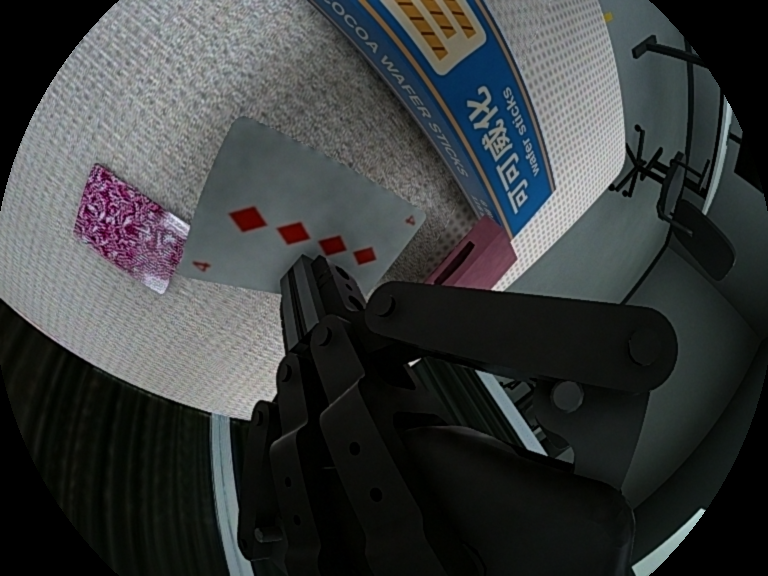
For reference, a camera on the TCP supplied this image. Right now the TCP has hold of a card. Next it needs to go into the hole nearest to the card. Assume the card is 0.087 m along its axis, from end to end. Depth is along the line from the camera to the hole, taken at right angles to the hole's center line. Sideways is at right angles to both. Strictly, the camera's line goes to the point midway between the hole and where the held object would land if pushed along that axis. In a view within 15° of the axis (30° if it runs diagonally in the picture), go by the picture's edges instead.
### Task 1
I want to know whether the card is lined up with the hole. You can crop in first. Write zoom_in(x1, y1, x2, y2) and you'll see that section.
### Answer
zoom_in(120, 70, 530, 480)
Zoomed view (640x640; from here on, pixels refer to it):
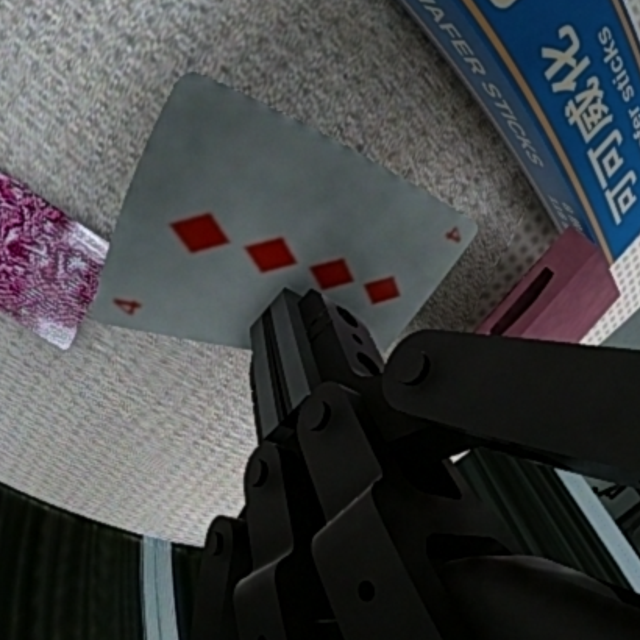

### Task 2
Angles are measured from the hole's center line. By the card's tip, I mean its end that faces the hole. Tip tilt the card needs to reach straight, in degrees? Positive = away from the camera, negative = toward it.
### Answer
+6°

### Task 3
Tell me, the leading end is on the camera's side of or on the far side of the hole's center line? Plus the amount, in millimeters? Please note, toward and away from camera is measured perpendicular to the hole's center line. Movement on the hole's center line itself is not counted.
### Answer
far side, 7.7 mm

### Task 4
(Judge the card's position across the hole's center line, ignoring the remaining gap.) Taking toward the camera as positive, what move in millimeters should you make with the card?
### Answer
7.7 mm

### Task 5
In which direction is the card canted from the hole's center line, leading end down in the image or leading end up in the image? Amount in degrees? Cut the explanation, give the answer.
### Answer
up, 4°

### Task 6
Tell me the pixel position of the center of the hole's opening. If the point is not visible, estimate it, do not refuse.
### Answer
[495, 333]

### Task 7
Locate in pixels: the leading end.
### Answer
[424, 302]

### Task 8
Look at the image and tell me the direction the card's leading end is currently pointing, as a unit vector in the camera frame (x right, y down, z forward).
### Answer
[0.66, 0.15, 0.73]

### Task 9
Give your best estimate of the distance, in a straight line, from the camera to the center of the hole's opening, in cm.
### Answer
15.5 cm

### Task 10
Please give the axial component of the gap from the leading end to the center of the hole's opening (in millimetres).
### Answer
37.5 mm

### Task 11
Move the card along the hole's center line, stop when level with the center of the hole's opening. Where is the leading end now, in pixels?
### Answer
[478, 327]

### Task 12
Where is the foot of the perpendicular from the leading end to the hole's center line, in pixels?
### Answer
[444, 308]

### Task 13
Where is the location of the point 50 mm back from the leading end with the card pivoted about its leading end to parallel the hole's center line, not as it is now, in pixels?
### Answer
[296, 244]
